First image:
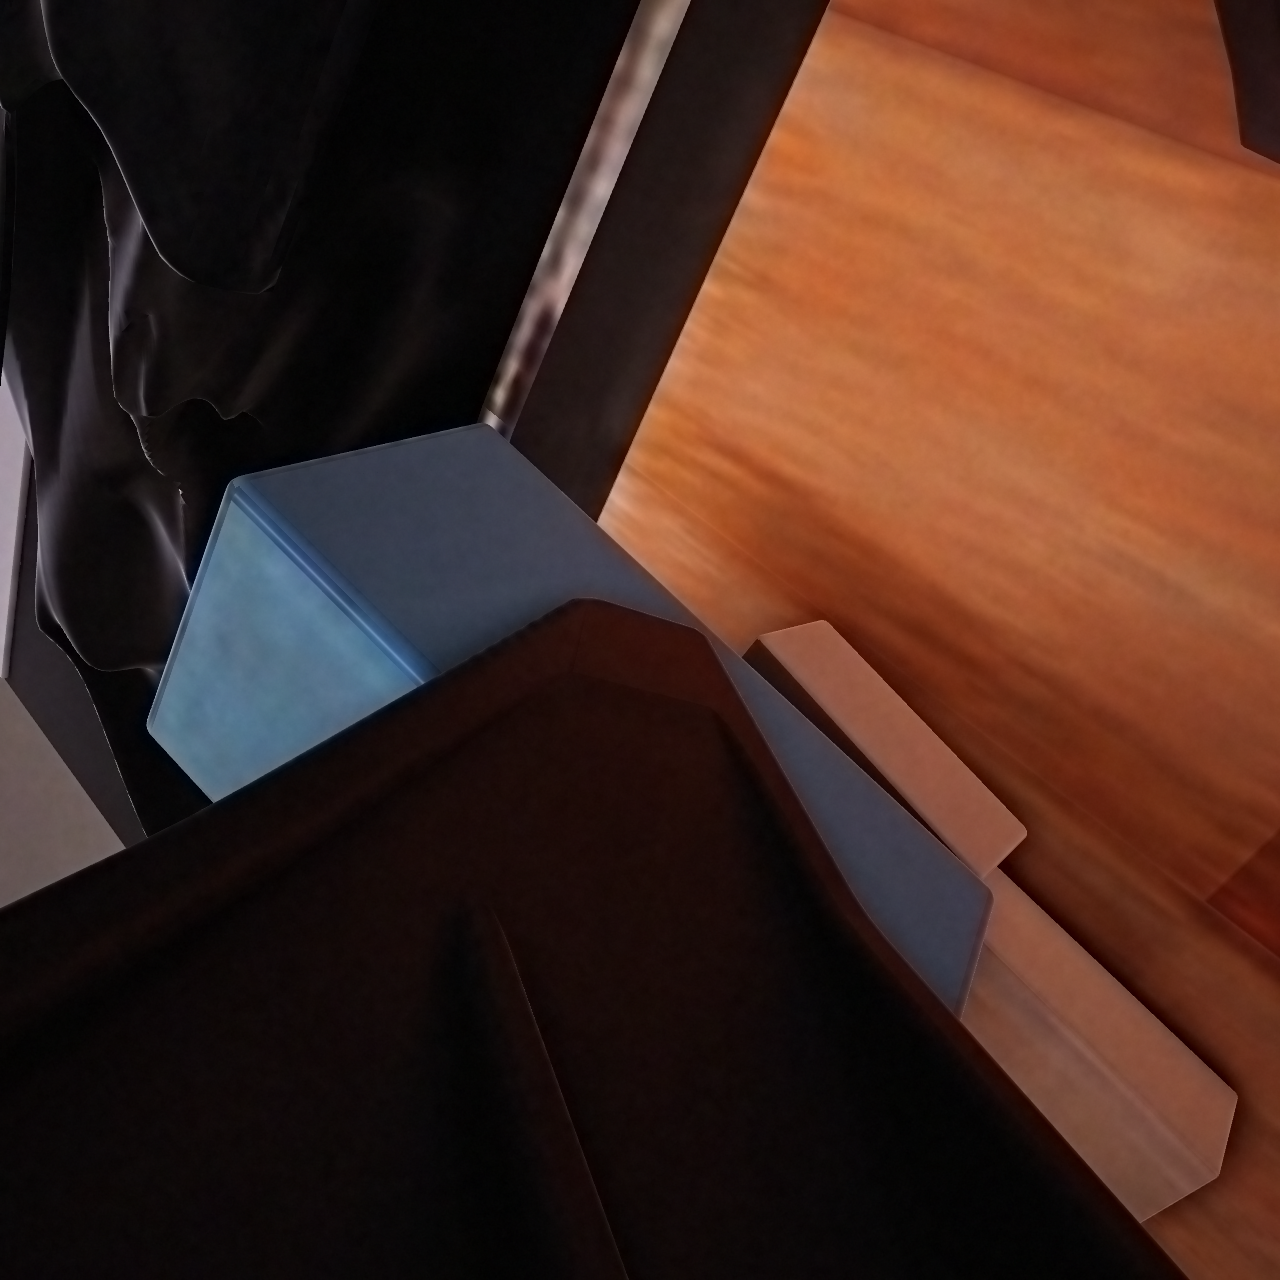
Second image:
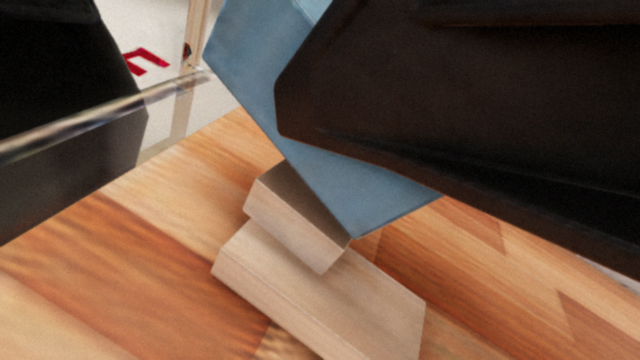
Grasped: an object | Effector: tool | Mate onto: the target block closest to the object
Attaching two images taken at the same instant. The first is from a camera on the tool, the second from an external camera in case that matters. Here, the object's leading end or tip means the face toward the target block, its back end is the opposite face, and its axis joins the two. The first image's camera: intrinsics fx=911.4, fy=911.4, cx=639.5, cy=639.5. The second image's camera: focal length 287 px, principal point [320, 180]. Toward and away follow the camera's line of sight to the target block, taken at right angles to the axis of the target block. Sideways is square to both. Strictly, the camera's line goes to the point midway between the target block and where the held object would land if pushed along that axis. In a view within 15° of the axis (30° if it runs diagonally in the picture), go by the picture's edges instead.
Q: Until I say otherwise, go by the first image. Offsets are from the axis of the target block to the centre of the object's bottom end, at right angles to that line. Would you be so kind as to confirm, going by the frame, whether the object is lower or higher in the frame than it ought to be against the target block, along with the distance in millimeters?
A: Higher, 13.9 mm

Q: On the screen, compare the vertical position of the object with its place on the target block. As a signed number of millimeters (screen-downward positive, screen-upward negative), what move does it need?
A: +13.9 mm

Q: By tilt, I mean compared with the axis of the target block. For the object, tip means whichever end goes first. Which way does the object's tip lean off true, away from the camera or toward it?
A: Away

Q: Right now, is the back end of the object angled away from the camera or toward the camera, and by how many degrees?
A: Toward the camera, 2.6 degrees

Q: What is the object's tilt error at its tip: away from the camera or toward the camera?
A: The tip is off by 2.6° away from the camera.

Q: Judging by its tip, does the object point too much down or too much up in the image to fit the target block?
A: up

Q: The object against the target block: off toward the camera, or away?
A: away

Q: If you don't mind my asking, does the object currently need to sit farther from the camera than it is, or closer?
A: closer

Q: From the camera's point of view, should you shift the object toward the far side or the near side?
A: The near side

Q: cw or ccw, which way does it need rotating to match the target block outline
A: ccw

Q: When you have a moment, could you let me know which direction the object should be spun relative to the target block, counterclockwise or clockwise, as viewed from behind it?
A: Counterclockwise
